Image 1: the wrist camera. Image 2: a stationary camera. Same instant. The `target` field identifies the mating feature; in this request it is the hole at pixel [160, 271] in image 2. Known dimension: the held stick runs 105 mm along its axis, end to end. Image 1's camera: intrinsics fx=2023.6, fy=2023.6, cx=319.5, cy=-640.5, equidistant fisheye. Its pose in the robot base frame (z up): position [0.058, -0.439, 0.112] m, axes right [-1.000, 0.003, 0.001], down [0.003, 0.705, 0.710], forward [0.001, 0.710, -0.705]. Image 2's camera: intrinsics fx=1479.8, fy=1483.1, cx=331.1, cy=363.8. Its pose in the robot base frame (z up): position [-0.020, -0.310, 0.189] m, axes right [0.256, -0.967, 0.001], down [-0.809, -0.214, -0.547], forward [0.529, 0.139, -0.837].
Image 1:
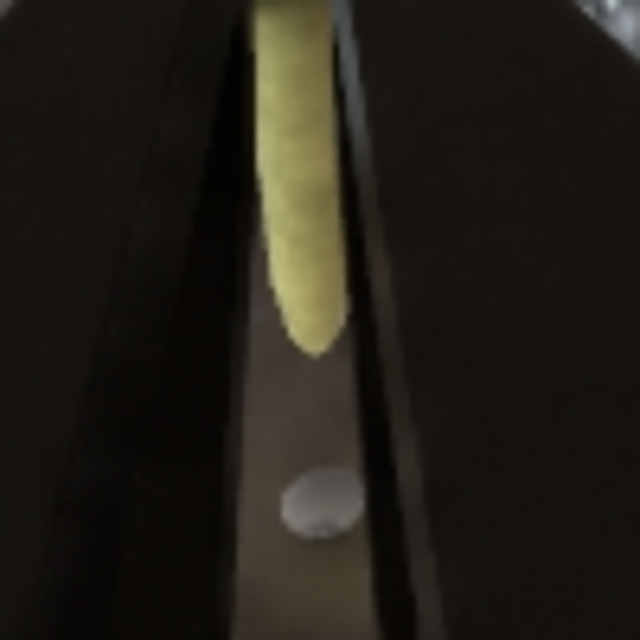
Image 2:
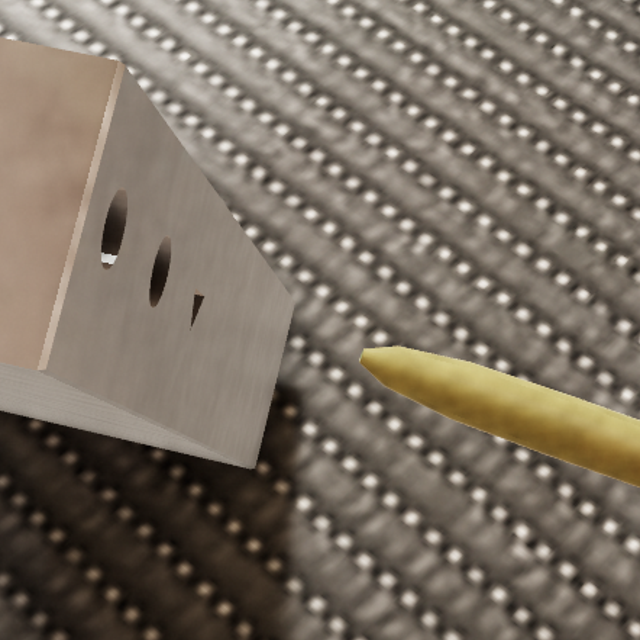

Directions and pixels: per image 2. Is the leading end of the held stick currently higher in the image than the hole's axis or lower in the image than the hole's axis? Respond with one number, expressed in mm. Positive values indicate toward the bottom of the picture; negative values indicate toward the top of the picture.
4
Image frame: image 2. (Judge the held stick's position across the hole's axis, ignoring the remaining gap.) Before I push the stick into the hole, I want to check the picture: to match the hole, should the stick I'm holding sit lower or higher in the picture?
higher
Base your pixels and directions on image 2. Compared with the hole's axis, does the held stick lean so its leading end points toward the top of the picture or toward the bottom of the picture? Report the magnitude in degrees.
up, 7.1°
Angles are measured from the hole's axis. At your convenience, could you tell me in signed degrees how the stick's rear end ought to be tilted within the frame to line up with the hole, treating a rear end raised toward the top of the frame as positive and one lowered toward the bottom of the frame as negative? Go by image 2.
+7.1°
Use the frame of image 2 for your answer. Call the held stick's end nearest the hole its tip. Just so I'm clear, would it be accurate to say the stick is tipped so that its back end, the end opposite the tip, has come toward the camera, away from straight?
No
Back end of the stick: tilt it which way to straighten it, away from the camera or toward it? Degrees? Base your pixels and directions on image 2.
Toward the camera, 13.9°
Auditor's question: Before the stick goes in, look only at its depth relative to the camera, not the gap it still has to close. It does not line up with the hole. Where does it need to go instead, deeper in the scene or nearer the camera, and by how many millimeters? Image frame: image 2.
Nearer the camera, 6 mm
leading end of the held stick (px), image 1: [317, 348]
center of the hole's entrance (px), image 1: [323, 501]
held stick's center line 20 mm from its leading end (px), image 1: [307, 190]
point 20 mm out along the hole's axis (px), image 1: [323, 444]
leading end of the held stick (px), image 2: [361, 355]
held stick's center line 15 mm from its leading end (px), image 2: [502, 405]
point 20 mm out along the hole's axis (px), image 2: [362, 315]
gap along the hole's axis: 20 mm
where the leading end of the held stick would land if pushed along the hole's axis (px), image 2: [169, 313]
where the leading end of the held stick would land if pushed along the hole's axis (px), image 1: [318, 416]
